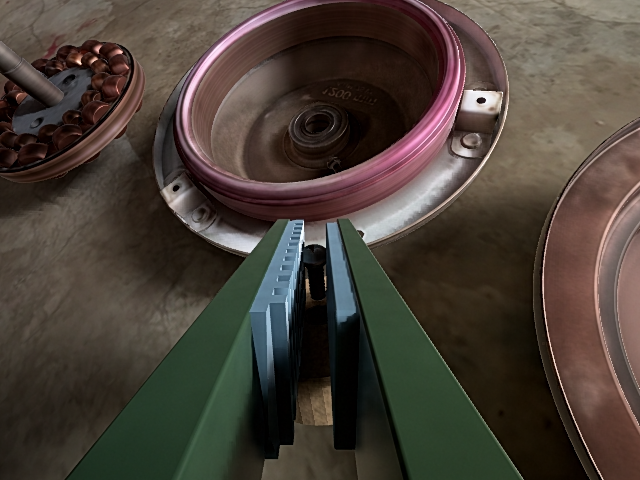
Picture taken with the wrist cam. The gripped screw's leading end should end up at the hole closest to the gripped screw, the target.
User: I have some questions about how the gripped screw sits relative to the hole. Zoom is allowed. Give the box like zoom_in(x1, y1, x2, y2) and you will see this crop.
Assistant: zoom_in(260, 220, 370, 330)
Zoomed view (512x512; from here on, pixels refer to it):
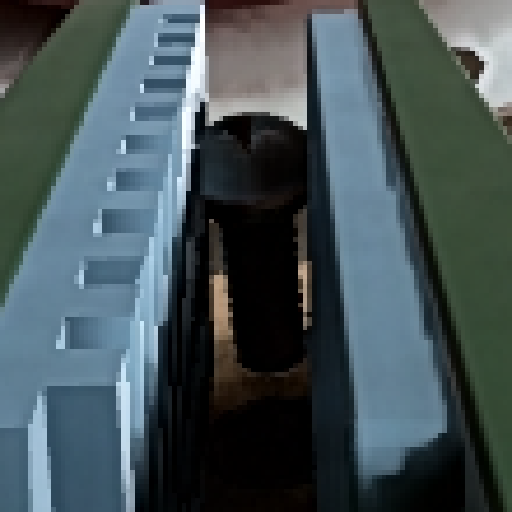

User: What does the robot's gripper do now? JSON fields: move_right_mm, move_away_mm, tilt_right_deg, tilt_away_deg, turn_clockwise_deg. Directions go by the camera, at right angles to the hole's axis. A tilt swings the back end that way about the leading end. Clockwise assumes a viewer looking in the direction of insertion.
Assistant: {"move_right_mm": -0.3, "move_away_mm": -4.7, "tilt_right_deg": -2, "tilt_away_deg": 5, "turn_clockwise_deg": 0}

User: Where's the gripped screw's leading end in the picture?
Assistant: [271, 356]

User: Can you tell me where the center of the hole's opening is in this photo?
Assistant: [278, 439]

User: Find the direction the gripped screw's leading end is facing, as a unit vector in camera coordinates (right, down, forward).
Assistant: [0.09, 0.90, 0.44]

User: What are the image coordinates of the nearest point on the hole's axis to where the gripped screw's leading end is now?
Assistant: [272, 400]

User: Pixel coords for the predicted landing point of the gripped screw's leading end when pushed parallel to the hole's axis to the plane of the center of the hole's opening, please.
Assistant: [277, 393]
